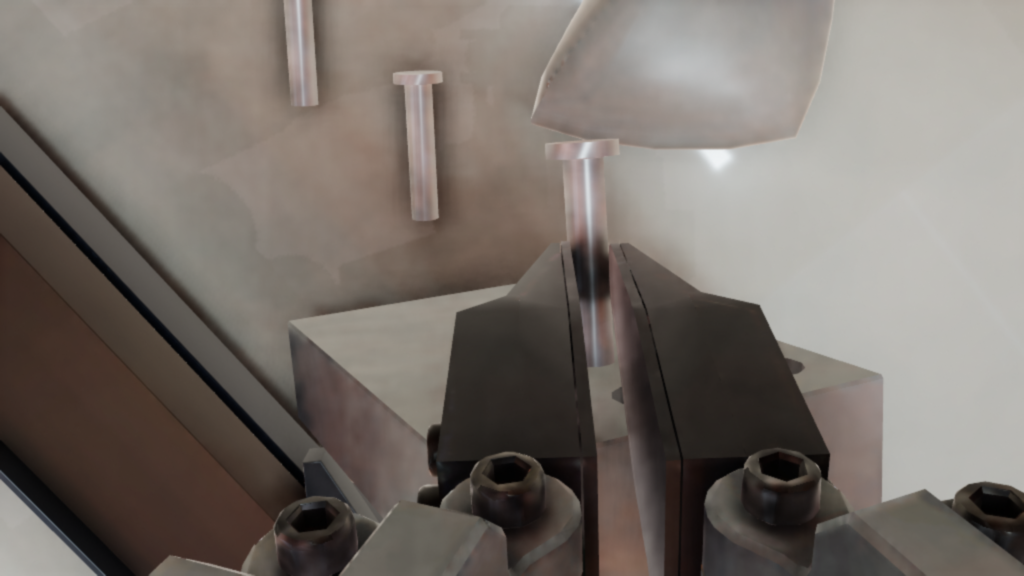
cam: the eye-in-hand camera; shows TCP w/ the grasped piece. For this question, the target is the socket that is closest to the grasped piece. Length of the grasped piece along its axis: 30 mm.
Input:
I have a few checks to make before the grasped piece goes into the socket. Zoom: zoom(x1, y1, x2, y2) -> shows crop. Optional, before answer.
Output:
zoom(350, 80, 720, 450)
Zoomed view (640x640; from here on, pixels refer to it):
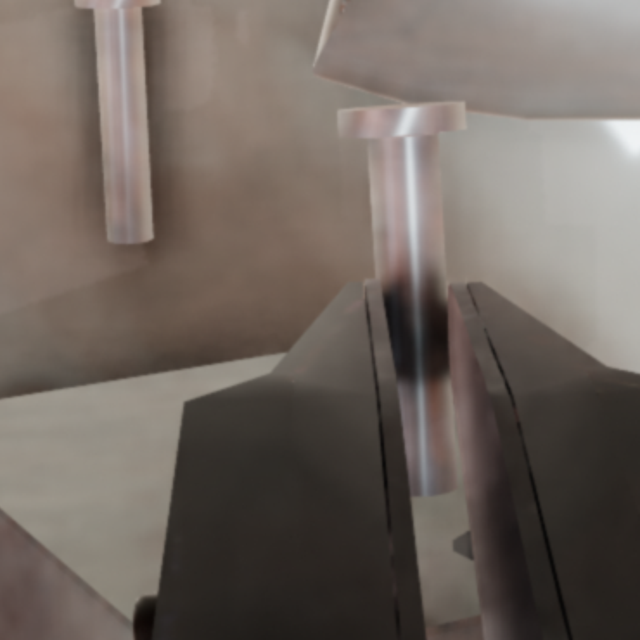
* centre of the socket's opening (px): [514, 543]
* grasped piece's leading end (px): [423, 488]
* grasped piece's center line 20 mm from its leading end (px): [408, 236]
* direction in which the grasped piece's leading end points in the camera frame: [0.07, 0.98, 0.17]
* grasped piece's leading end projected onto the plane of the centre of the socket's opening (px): [425, 538]
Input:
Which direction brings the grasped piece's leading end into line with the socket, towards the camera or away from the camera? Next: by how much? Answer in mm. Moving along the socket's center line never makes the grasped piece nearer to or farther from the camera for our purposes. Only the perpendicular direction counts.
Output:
2 mm towards
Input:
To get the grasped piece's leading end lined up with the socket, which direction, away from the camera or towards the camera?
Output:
towards
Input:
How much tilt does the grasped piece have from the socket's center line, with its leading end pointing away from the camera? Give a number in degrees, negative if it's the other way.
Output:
-2.7
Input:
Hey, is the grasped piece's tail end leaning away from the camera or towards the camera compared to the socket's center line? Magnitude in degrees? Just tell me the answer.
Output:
2.7° away
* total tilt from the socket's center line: 2.8°
